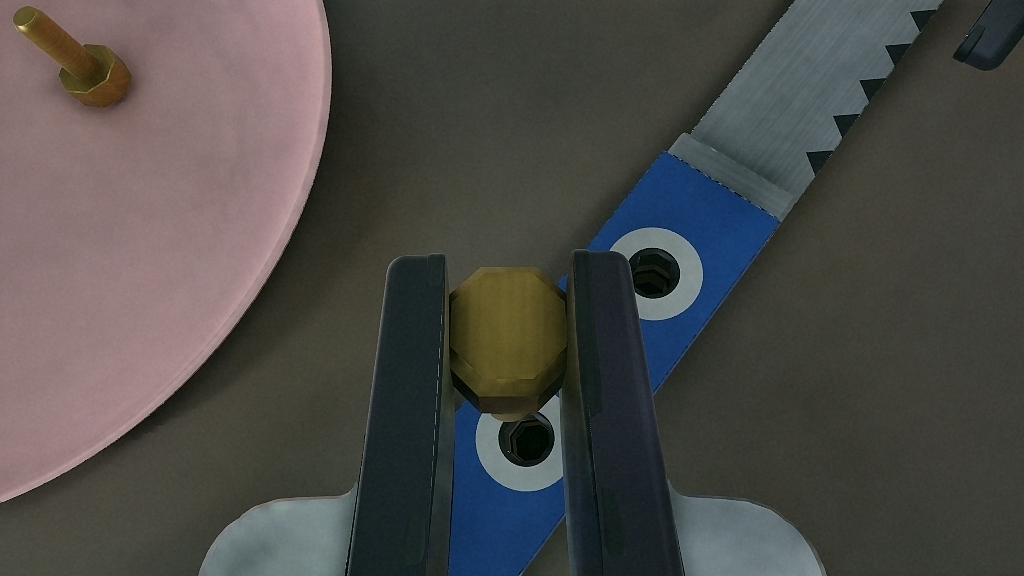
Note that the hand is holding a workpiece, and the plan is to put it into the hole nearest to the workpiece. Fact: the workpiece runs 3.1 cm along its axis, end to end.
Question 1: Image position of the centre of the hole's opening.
(526, 437)
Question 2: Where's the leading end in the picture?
(508, 399)
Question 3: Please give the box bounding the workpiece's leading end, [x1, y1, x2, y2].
[484, 376, 532, 423]
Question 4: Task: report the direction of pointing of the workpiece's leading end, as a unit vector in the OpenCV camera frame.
[0.00, 0.43, 0.90]
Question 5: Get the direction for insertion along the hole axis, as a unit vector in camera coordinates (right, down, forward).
[0.12, 0.29, 0.95]
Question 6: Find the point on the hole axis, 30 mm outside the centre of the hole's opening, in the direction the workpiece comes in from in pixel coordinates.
(507, 422)
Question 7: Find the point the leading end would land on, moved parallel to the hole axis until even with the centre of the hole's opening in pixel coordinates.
(530, 422)
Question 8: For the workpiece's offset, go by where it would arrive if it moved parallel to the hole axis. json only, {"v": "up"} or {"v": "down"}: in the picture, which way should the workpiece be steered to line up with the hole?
{"v": "down"}
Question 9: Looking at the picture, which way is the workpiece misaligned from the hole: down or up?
Up
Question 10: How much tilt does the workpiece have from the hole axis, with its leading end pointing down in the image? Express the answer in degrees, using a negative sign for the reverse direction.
8
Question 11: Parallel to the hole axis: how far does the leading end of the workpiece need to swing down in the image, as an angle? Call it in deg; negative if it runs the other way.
-8
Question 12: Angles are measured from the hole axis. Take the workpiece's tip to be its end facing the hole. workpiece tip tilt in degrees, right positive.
-7
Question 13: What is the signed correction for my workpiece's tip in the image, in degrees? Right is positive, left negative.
7°
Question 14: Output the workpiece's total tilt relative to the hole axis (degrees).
11°
